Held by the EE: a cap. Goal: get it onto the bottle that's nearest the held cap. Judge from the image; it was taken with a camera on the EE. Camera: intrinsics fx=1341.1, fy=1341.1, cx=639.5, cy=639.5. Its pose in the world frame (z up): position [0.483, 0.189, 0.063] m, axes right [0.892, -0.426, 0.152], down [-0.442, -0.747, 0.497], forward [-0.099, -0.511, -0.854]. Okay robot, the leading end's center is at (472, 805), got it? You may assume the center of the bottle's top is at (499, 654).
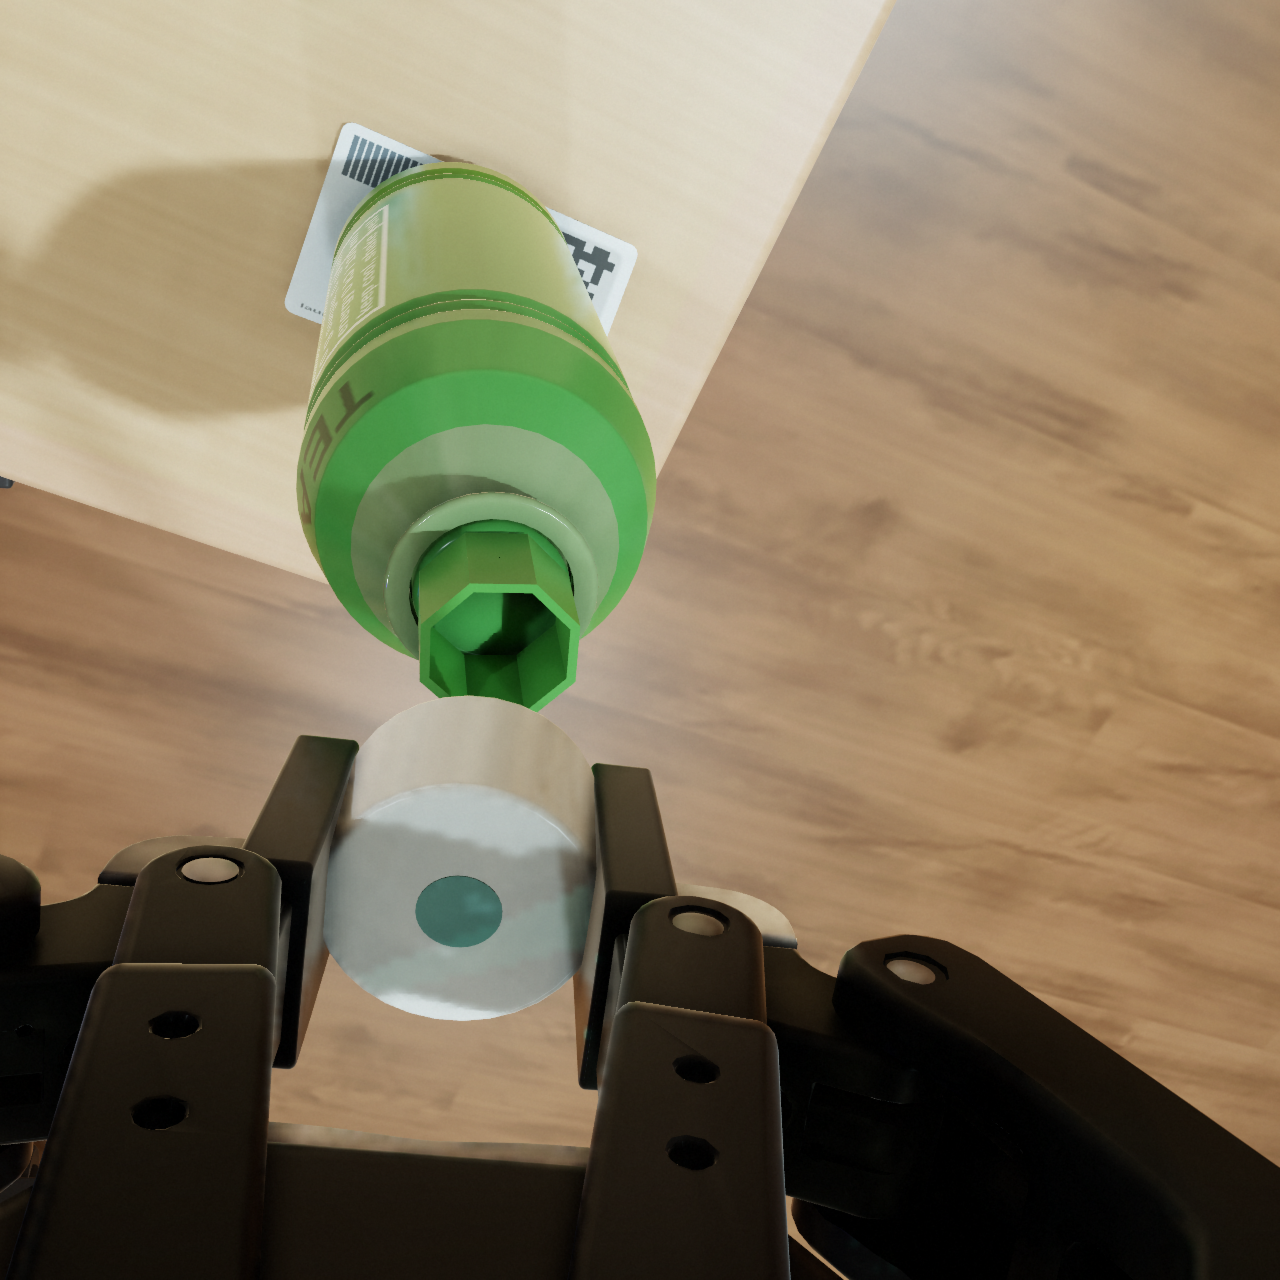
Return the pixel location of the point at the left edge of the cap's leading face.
(344, 813)
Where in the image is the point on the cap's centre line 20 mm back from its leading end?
(459, 908)
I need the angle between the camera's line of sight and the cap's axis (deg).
32°
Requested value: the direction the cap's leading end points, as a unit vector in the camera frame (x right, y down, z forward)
[-0.05, -0.42, 0.91]
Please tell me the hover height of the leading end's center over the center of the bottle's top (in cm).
4.10 cm
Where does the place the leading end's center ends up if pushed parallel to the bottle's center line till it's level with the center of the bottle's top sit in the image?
(459, 633)
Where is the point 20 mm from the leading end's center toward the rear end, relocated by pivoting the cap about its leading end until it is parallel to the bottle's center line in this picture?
(481, 920)
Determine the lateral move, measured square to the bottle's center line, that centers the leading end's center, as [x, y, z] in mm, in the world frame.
[3.4, -5.9, 0.0]
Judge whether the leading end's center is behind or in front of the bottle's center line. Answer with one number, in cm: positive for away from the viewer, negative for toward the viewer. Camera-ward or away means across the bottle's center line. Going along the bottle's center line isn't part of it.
-0.40
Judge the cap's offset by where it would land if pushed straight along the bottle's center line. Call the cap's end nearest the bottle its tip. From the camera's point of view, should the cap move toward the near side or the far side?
Toward the far side.
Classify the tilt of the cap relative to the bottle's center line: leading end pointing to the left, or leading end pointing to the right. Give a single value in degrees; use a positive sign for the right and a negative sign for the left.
6
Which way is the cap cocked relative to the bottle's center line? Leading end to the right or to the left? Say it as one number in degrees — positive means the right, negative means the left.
6
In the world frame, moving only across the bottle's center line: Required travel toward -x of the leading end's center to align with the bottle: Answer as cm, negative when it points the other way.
-0.34
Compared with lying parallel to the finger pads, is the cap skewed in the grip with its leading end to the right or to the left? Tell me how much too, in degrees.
0°
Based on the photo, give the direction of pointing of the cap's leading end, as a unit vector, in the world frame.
[0.06, -0.13, -0.99]
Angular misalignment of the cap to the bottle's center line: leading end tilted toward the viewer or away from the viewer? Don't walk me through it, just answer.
Away
